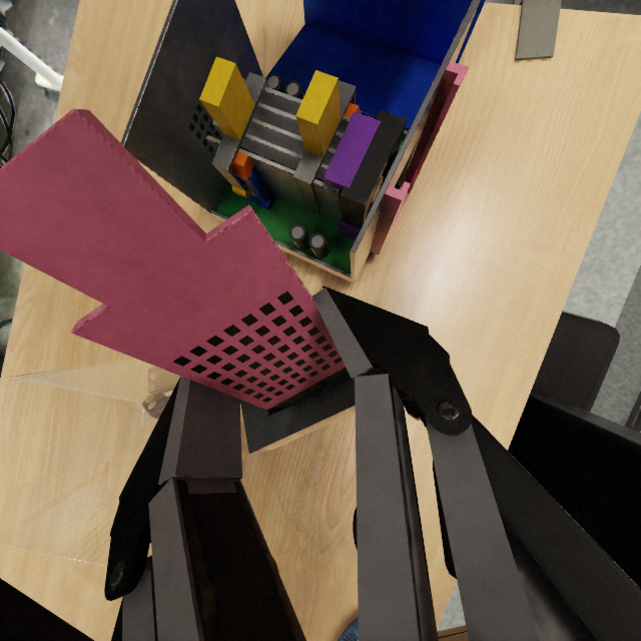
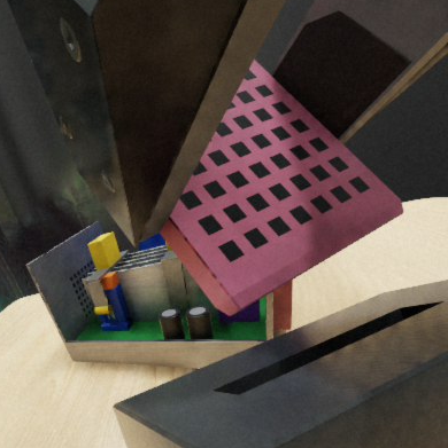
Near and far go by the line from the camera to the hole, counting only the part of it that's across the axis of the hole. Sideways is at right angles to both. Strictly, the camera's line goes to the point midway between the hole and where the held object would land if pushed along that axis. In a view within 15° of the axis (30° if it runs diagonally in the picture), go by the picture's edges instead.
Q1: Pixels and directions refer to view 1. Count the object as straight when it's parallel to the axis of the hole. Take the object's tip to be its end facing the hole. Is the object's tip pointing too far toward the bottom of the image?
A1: Yes
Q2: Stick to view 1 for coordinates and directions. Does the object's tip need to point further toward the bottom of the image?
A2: No
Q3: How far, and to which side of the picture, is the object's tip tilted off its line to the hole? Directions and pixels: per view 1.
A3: 13° to the right
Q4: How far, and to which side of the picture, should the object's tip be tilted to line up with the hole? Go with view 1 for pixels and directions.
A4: 13° to the left
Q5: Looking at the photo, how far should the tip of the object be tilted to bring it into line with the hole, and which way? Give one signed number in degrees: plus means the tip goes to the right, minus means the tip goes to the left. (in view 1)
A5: -13°
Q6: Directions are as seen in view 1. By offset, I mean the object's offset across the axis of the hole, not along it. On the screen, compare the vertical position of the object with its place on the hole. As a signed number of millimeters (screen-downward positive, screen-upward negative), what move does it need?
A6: +1.0 mm
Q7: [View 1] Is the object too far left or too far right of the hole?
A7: right
